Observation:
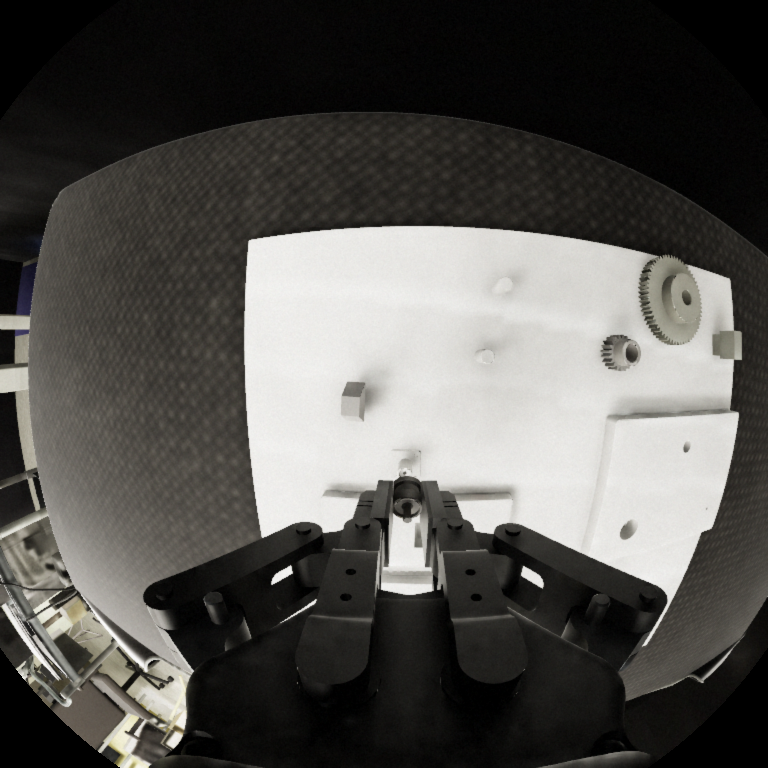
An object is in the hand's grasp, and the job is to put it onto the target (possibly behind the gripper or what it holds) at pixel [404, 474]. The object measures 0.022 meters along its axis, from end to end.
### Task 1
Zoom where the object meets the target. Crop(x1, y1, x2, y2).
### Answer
crop(360, 430, 480, 550)
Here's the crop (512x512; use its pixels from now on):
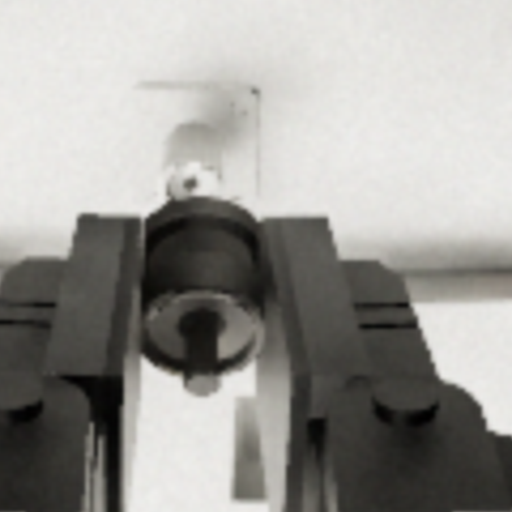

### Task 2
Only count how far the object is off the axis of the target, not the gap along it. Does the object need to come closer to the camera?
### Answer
No.

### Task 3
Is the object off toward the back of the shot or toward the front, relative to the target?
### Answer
Toward the front

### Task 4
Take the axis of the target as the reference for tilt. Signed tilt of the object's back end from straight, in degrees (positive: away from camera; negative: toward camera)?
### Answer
+15.6°

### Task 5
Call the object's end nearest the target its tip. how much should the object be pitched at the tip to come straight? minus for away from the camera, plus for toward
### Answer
-15.6°

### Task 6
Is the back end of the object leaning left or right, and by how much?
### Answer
Right, 2.5°

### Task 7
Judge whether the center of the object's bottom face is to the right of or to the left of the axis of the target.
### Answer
Right

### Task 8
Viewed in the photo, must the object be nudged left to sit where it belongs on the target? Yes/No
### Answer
Yes
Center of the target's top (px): (190, 189)
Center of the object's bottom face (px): (200, 245)
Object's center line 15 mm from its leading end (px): (201, 337)
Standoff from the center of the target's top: 23.7 mm
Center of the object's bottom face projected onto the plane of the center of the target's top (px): (204, 169)
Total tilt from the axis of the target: 15.8 degrees
